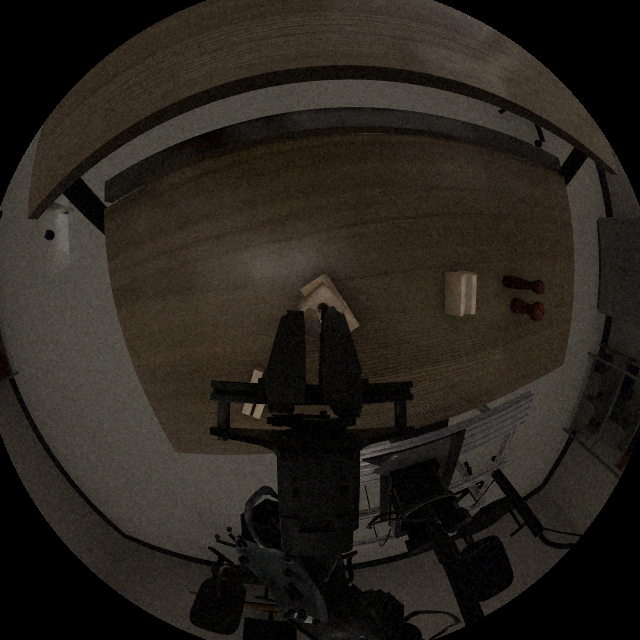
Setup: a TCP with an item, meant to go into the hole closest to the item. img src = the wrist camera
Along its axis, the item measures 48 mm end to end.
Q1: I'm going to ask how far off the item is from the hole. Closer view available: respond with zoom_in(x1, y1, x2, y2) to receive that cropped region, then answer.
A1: zoom_in(280, 260, 380, 360)
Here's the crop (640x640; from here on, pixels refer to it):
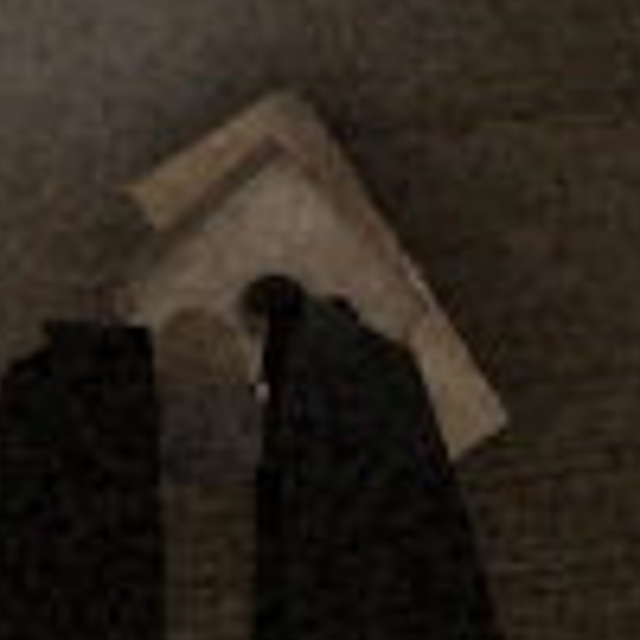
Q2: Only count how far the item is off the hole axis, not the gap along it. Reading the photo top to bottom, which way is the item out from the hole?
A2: Toward the top
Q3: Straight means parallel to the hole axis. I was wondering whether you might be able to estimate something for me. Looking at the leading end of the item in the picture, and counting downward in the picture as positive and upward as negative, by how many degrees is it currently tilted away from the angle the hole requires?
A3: +4°
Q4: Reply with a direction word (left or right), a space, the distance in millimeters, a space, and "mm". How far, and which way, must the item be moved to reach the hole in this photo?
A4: right 10 mm
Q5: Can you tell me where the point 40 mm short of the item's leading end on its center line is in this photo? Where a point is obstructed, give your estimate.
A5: (207, 418)
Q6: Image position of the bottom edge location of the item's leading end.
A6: (196, 388)
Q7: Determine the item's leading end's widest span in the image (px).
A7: 84 px
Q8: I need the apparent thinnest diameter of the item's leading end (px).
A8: 82 px
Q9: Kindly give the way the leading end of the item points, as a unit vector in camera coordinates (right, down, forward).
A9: [-0.06, -0.17, 0.98]
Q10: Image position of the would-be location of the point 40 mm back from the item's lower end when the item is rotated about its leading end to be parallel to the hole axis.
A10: (200, 452)
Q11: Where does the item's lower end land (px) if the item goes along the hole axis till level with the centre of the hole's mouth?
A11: (194, 297)
